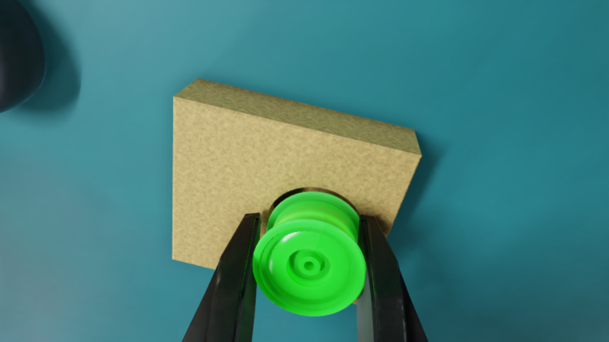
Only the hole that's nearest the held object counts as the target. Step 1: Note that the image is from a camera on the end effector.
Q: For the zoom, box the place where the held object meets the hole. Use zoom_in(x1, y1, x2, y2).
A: zoom_in(230, 150, 390, 310)
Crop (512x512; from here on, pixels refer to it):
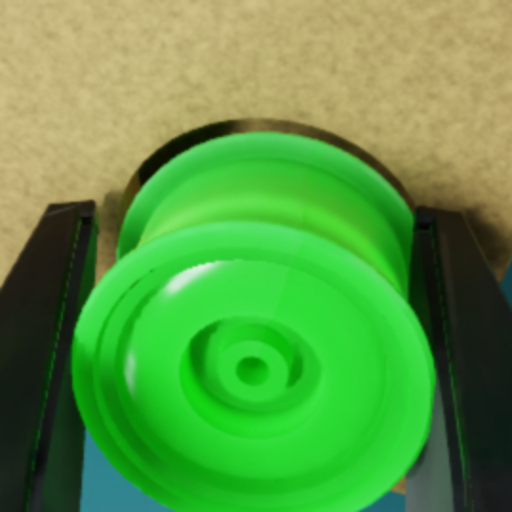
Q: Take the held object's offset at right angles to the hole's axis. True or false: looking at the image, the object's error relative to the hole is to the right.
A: True
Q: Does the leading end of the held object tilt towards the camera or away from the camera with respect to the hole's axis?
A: away
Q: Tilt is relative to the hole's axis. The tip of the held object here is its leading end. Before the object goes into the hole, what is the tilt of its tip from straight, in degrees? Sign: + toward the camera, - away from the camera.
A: -10°
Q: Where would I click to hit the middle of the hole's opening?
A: [268, 249]
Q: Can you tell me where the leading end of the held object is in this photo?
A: [271, 273]
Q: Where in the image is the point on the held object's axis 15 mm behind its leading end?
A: [256, 353]
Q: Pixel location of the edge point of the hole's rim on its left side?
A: [115, 222]
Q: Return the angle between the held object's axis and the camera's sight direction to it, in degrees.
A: 31
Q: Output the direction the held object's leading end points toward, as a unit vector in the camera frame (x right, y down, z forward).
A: [0.13, -0.35, 0.93]
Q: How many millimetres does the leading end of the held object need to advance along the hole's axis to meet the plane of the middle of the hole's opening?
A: 3.6 mm
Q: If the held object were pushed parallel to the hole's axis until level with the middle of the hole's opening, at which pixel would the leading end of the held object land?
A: [275, 252]
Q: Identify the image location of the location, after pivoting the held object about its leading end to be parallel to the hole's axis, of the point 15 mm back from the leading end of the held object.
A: [254, 374]
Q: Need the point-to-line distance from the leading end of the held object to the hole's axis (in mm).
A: 0.8
